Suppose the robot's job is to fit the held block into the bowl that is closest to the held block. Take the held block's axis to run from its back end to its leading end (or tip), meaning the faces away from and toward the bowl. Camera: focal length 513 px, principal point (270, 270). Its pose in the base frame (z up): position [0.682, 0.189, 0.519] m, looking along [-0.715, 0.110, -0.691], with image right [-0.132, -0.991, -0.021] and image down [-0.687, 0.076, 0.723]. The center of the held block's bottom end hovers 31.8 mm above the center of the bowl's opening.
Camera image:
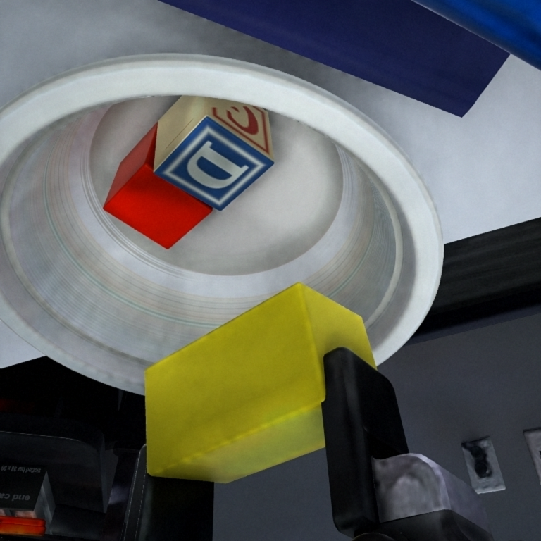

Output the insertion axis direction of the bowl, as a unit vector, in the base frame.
[0.00, 0.00, -1.00]
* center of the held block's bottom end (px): (250, 342)
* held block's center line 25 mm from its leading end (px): (264, 434)

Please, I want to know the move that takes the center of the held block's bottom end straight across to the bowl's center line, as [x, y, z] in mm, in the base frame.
[-11.9, 20.1, 0.0]

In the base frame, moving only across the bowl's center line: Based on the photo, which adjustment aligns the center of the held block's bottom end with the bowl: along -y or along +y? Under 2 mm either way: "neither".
+y

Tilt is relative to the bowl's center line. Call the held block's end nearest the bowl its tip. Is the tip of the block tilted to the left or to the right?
The tip is tilted to the left.
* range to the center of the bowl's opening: 17.4 cm
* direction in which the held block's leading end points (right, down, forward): [-0.16, -0.82, 0.55]
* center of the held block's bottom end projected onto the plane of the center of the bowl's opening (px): (255, 259)

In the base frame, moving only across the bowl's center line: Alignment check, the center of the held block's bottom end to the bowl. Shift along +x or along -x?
-x

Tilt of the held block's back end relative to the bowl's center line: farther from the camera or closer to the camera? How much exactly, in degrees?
farther, 8.2°

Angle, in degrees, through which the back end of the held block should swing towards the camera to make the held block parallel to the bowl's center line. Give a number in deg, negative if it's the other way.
8.2

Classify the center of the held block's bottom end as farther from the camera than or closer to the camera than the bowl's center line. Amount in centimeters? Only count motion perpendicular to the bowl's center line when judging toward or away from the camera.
closer, 1.7 cm

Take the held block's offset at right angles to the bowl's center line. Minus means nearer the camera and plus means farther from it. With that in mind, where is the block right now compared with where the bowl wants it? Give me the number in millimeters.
-17 mm
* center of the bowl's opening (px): (201, 289)
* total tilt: 14.1°
